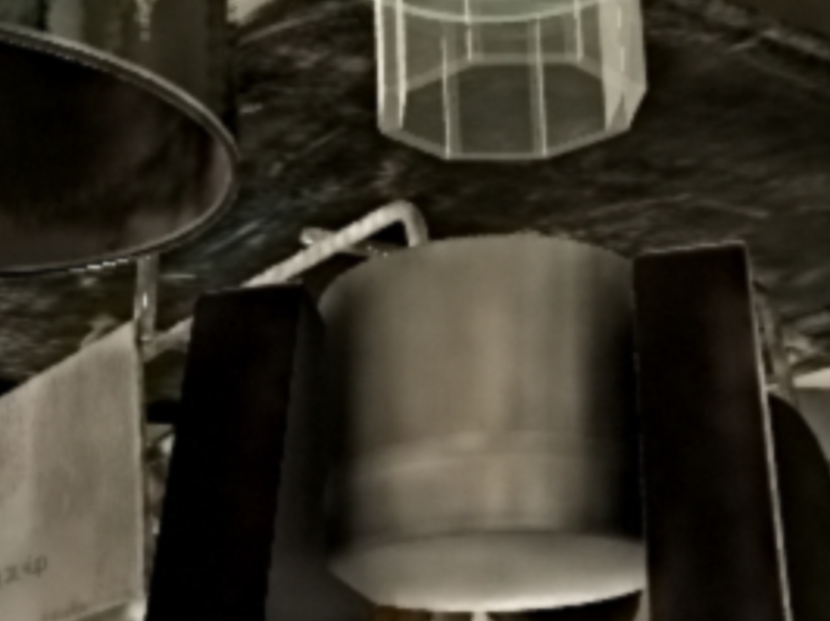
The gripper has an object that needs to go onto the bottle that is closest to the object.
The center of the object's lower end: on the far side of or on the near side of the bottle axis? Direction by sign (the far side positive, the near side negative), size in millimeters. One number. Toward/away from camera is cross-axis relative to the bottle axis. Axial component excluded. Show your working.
Leading end at (488, 304), bottle at (509, 112)
Gap along the axis ≈ 11.3 mm
Pushed straight on, it lands at (481, 150)
Its miss has a component of 36.4 px to the far side
Scale that way ≈ 5.9 px/mm
Offset = 36.4 / 5.9 = 6.2 mm
=> 6.2
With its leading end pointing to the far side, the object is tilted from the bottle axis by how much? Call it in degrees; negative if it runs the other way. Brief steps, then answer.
Leading end at (488, 304)
10 mm back along its center line: (494, 444)
If it were straight, that would be at (494, 448)
The difference has a component of 2.8 px to the near side
At about 3.29 px/mm, that's 2.8 / 3.29 = 0.9 mm
Its tail end leans asin(0.9 / 10) = 5° that way, so its leading end points to the far side
=> 5
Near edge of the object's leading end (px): (483, 233)
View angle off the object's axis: 68°
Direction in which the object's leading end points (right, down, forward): [-0.03, -0.94, 0.34]
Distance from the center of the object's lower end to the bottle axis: 6.5 mm
